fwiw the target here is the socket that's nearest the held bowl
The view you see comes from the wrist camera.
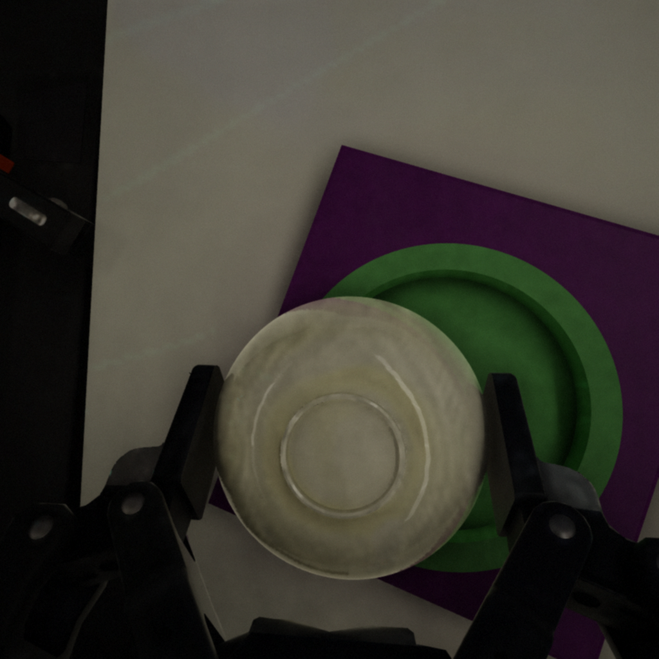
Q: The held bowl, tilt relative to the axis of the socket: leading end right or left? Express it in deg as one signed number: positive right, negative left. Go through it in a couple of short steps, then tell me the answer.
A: Leading end at (349, 430)
30 mm back along its center line: (343, 447)
If it were straight, that would be at (336, 442)
The difference has a component of 7.4 px right
At about 4.12 px/mm, that's 7.4 / 4.12 = 1.8 mm
Its back end leans asin(1.8 / 30) = 3° that way, so its leading end points left
=> -3

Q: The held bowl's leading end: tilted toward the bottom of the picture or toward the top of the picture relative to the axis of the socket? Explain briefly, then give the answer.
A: Leading end at (349, 430)
30 mm back along its center line: (343, 447)
If it were straight, that would be at (336, 442)
The difference has a component of 4.6 px toward the bottom of the picture
At about 4.23 px/mm, that's 4.6 / 4.23 = 1.1 mm
Its back end leans asin(1.1 / 30) = 2° that way, so its leading end points toward the top of the picture
=> up

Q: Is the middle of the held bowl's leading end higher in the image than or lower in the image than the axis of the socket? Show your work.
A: Leading end at (349, 430), socket at (444, 402)
Gap along the axis ≈ 11.7 mm
Pushed straight in, it lands at (353, 426)
Its miss has a component of 24.8 px toward the bottom of the picture
Scale that way ≈ 3.15 px/mm
Offset = 24.8 / 3.15 = 7.9 mm
=> lower
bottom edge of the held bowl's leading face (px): (350, 570)
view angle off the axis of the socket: 5°
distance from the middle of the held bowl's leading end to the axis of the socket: 30.1 mm
